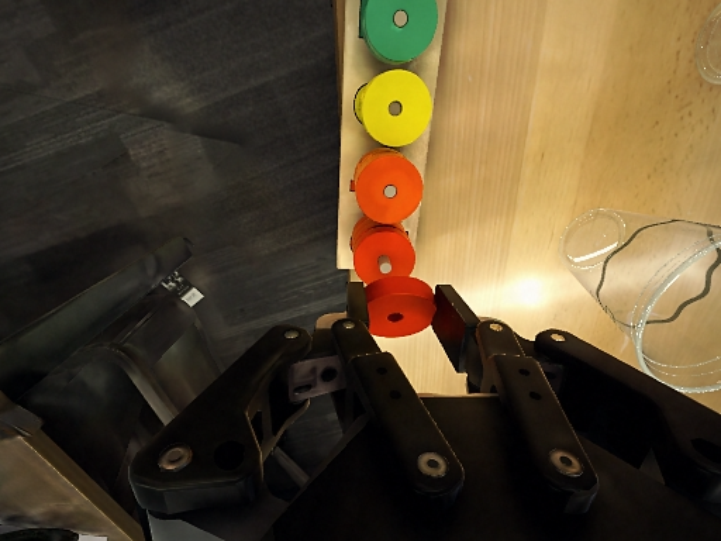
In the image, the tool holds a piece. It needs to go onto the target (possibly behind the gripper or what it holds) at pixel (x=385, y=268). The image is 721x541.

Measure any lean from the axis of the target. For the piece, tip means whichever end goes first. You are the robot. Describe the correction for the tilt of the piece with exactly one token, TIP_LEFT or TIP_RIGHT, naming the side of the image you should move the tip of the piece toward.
TIP_LEFT

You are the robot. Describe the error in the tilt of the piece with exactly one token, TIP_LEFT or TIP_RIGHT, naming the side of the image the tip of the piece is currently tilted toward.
TIP_RIGHT

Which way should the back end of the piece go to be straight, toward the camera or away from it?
Toward the camera, by 24°.
